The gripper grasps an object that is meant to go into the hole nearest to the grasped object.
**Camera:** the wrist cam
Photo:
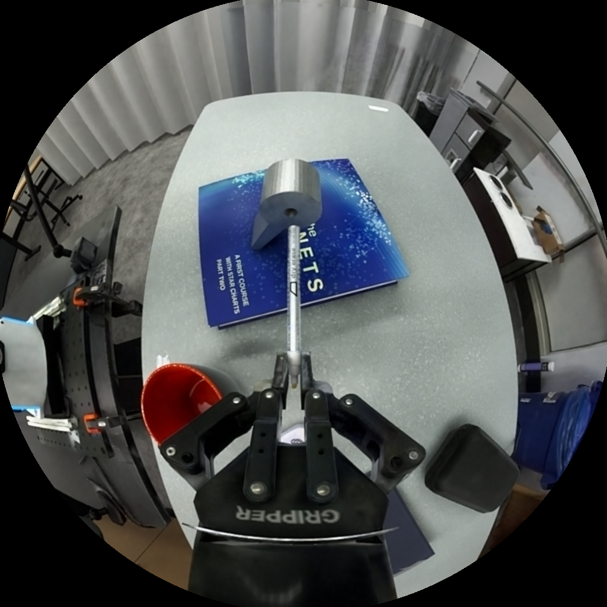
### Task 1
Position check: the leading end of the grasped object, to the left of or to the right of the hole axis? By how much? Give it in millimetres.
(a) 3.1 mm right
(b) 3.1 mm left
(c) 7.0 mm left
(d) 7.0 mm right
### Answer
a
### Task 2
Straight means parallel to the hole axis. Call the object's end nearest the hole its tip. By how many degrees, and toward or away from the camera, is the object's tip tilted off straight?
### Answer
7.8 degrees, toward the camera.
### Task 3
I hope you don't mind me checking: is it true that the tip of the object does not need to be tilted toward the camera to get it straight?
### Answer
Yes
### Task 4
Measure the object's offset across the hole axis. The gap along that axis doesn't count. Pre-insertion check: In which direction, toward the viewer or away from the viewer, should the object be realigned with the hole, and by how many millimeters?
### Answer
Toward the viewer, 3.3 mm
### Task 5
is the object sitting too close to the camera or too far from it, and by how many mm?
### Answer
too far from the camera, 3.3 mm
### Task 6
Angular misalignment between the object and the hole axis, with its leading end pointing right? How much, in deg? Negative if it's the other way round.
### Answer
-0.6
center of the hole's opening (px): (290, 212)
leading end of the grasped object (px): (294, 227)
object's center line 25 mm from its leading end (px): (293, 255)
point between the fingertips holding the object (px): (294, 363)
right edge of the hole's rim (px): (297, 212)
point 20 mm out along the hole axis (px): (290, 231)
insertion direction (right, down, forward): [-0.01, -0.97, 0.25]
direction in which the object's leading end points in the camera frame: [-0.01, -0.99, 0.11]
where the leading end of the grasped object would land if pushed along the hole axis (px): (294, 214)
